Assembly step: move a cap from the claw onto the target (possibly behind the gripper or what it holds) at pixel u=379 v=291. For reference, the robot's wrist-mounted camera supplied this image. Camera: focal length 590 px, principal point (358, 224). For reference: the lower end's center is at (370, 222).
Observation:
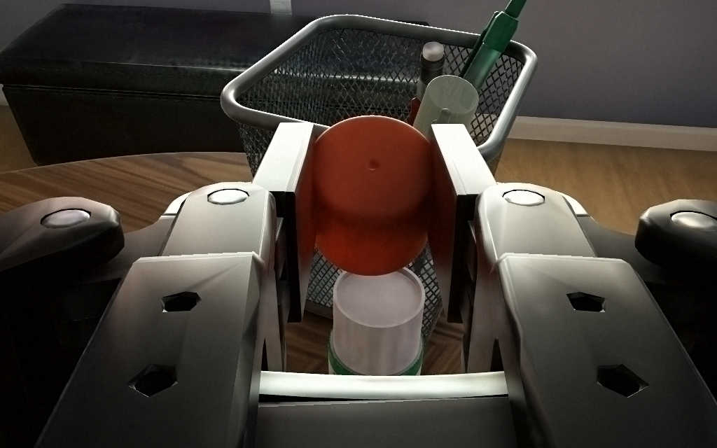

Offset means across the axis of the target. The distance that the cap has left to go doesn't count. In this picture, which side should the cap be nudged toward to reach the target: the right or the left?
It should be nudged toward the right.

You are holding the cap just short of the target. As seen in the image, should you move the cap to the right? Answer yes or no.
Yes

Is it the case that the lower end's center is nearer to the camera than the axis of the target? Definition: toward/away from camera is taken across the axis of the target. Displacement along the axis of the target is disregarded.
Yes

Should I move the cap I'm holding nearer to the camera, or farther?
I should move it farther.

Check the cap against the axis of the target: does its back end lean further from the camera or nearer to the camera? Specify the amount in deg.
Nearer, 19.9°

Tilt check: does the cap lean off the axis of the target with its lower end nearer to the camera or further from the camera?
Further

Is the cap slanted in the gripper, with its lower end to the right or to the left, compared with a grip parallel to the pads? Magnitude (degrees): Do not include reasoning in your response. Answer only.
Left, 0.7°

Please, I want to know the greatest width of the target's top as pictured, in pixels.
93 px

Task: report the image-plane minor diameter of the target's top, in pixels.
67 px

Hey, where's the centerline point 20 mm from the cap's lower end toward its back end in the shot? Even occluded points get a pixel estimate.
(372, 169)

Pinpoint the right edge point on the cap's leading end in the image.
(429, 225)

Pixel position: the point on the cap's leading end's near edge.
(366, 276)

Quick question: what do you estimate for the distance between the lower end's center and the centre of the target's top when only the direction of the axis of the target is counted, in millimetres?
25.8 mm

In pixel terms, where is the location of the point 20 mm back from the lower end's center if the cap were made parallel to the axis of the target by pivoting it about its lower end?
(373, 144)

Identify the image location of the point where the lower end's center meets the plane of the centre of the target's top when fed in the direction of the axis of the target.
(366, 302)
